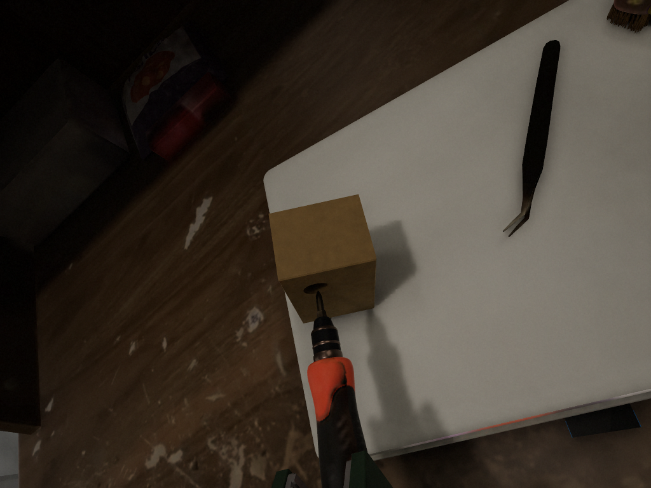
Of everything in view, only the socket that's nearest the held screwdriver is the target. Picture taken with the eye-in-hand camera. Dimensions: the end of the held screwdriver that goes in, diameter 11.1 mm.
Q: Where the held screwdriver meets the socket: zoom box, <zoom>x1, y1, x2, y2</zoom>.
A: <zoom>260, 260, 390, 390</zoom>
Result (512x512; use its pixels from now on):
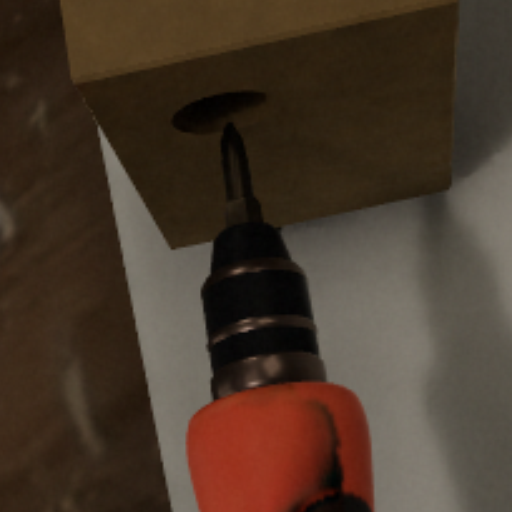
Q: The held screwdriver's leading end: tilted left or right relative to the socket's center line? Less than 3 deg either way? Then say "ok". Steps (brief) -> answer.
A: Leading end at (229, 123)
30 mm back along its center line: (271, 395)
If it were straight, that would be at (282, 399)
The difference has a component of 10.8 px left
At about 10.05 px/mm, that's 10.8 / 10.05 = 1.1 mm
Its tail end leans asin(1.1 / 30) = 2° that way, so its leading end points right
=> ok
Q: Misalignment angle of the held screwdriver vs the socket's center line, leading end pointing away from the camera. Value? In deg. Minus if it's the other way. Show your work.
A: If it were straight, the held screwdriver would be seen about 70° from end-on
It's seen about 65° from end-on
Its tail end leans 70 - 65 = 5° toward the camera, so its leading end points away from the camera
=> 5
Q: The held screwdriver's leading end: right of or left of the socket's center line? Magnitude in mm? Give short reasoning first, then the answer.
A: Leading end at (229, 123), socket at (224, 113)
Gap along the axis ≈ 1.4 mm
Pushed straight in, it lands at (226, 111)
Its miss has a component of 2.5 px right
Scale that way ≈ 9.11 px/mm
Offset = 2.5 / 9.11 = 0.3 mm
=> Right, 0.3 mm
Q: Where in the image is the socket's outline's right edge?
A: (277, 102)
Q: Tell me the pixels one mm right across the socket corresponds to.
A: 9.1
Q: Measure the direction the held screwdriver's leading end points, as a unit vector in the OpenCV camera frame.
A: [-0.15, -0.84, 0.53]
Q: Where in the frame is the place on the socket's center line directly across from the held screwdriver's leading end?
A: (226, 124)
